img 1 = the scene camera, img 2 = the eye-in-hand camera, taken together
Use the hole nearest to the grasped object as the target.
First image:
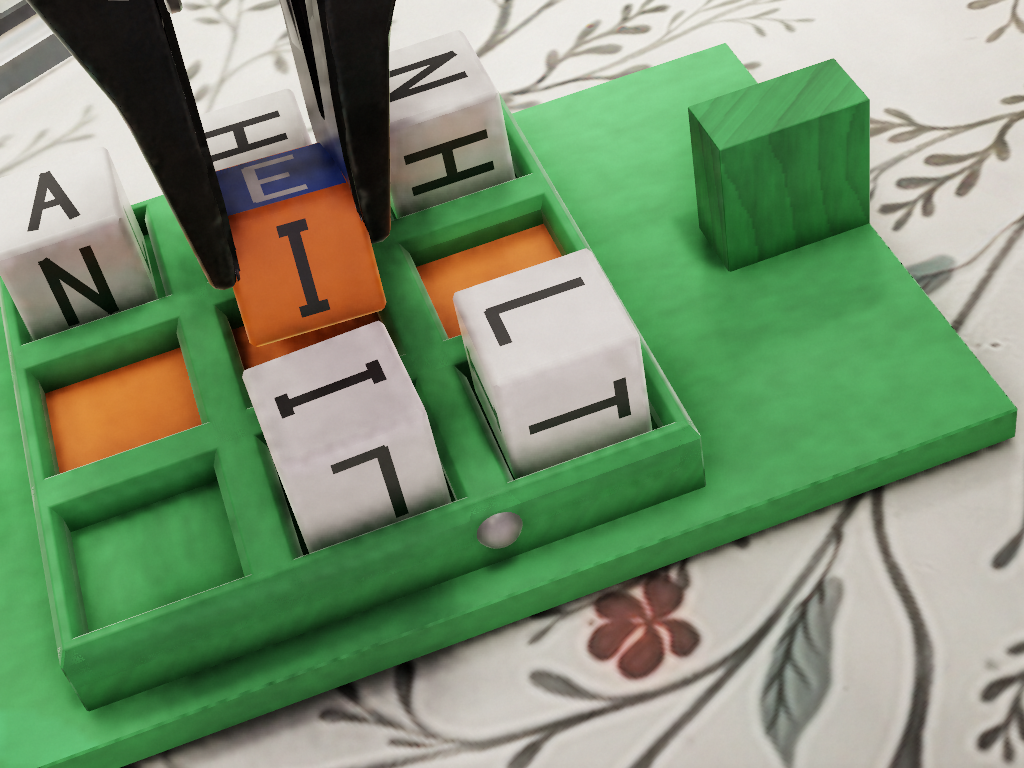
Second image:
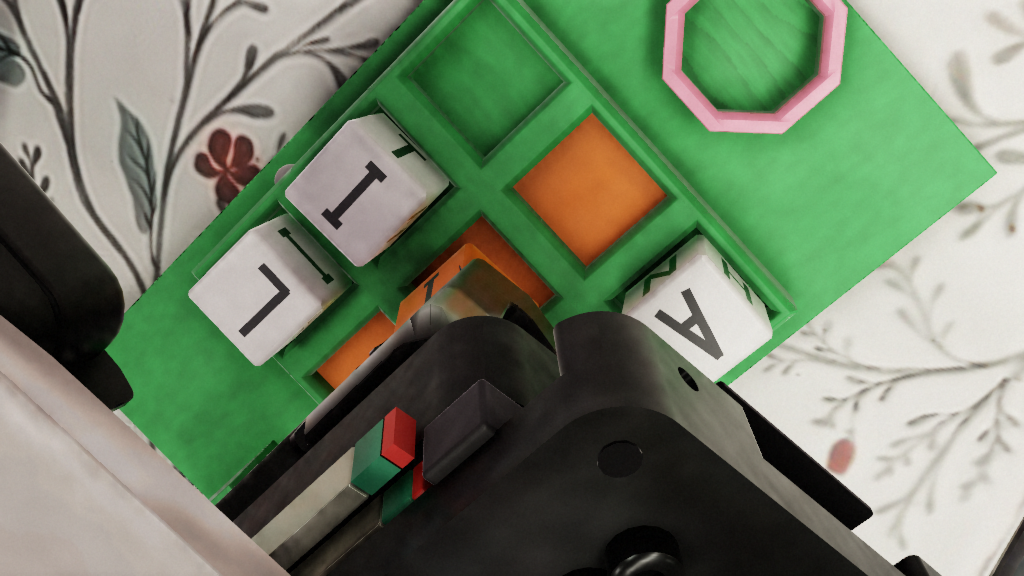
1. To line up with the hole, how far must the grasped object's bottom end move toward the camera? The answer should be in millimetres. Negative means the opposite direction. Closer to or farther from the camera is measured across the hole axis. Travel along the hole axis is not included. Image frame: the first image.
0.3
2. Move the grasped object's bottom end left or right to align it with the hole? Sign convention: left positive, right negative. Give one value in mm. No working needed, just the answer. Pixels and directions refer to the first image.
1.5
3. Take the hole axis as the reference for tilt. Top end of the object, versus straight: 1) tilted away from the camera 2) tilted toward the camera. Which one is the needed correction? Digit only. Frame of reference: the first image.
2
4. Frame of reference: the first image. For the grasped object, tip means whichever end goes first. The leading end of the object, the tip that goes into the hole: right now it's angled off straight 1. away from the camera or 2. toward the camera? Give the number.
2
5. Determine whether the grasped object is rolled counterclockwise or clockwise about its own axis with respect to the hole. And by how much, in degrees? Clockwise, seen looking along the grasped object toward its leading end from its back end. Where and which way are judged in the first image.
0°
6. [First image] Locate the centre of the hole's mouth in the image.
x=307, y=328
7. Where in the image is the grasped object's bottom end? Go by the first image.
x=309, y=302
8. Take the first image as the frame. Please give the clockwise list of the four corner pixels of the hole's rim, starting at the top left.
x=215, y=304, x=362, y=255, x=404, y=352, x=247, y=406
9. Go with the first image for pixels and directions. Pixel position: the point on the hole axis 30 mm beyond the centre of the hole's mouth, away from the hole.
x=253, y=169
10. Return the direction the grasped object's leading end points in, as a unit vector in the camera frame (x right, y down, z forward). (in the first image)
[0.19, 0.85, 0.50]
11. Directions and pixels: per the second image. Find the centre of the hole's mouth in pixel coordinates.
x=478, y=293
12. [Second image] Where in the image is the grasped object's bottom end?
x=469, y=304
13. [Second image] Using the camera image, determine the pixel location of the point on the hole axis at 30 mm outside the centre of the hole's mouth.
x=445, y=336
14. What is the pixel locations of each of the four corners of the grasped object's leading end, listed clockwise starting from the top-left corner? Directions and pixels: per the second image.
x=397, y=303, x=469, y=238, x=542, y=305, x=470, y=365
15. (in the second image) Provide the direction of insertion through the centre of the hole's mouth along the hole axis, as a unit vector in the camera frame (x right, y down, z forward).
[0.16, -0.24, 0.96]
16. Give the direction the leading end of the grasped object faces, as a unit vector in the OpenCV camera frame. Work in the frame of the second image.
[0.01, -0.46, 0.89]
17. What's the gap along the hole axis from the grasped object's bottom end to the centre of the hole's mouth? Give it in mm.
4.3 mm
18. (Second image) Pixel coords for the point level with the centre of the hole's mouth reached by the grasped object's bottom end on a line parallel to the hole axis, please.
x=474, y=298
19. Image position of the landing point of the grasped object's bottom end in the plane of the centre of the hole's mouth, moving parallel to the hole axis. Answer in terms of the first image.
x=316, y=323
